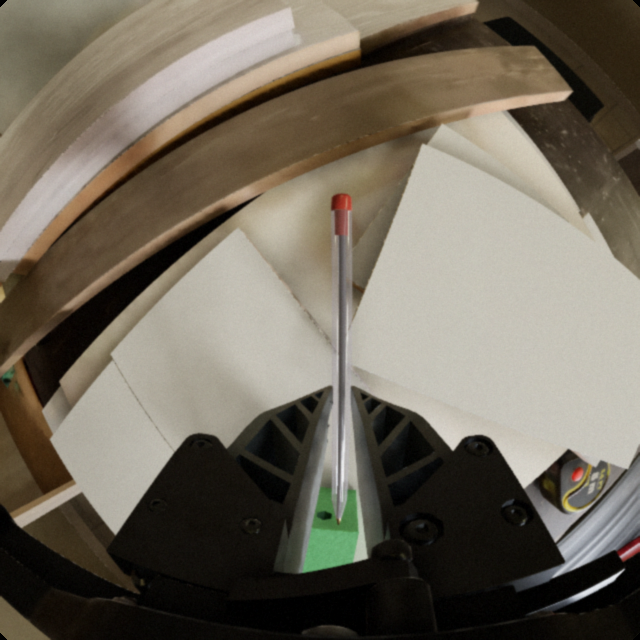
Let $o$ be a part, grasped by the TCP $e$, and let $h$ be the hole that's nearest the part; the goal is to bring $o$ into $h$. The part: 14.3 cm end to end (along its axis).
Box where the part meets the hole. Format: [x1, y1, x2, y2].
[300, 470, 400, 570]
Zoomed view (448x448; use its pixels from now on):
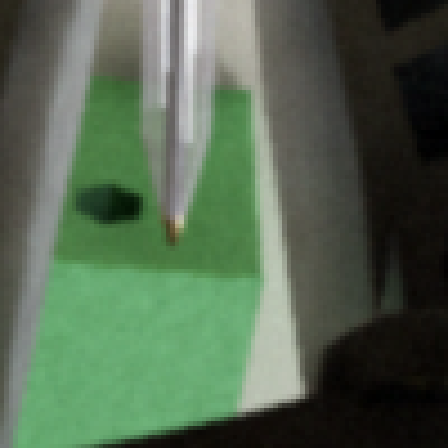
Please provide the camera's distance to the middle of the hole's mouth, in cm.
16.6 cm
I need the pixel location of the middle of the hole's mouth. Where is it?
(109, 203)
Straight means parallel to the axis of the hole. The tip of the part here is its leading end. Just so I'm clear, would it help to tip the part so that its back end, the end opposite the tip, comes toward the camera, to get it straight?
No
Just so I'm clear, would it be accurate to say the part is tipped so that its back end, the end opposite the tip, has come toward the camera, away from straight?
Yes
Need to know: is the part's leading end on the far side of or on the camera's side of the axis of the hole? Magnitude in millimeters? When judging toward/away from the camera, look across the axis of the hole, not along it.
7.8 mm to the camera's side
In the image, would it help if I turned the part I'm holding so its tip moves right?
No
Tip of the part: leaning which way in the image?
Right
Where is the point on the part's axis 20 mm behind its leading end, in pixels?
(176, 120)
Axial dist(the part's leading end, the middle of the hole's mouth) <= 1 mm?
yes
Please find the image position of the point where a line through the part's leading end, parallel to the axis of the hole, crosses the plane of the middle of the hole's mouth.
(171, 250)
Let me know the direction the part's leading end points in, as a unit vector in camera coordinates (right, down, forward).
[0.01, 0.98, 0.19]
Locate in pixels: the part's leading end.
(172, 245)
